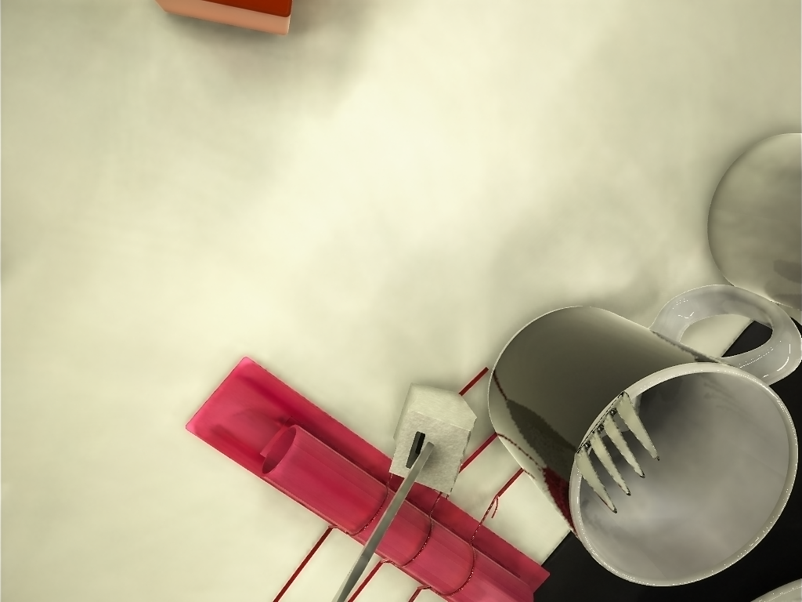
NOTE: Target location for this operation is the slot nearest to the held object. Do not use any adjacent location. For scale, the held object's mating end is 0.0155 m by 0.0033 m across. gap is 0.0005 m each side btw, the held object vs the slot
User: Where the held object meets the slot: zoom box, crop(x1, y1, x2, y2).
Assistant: crop(350, 410, 450, 510)
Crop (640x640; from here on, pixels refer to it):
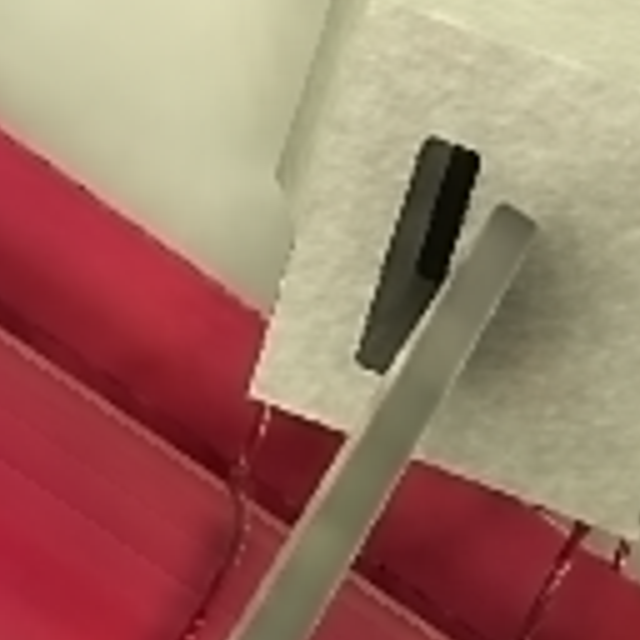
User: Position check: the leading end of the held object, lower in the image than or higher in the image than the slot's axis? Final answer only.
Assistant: lower
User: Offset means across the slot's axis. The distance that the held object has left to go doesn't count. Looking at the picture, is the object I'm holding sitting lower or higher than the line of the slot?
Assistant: lower
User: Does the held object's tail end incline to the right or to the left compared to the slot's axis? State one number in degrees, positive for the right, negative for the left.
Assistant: 1
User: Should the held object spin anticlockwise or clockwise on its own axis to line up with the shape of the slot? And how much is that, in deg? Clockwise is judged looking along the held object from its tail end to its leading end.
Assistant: anticlockwise, 15 degrees
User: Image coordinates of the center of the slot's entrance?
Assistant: [418, 259]
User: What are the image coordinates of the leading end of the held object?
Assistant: [469, 290]
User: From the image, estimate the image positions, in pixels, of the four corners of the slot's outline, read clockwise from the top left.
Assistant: [424, 132], [484, 154], [411, 386], [352, 364]
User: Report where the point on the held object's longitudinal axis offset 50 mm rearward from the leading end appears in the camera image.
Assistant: [317, 549]
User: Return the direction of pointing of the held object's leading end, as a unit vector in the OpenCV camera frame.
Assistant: [0.20, -0.06, 0.98]
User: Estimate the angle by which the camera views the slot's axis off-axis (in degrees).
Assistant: 19 degrees
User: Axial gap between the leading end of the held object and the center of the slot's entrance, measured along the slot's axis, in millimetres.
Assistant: 0.5 mm
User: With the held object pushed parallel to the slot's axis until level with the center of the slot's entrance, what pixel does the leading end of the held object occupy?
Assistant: [470, 288]
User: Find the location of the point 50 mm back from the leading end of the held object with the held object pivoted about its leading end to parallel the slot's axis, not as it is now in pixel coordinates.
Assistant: [306, 551]
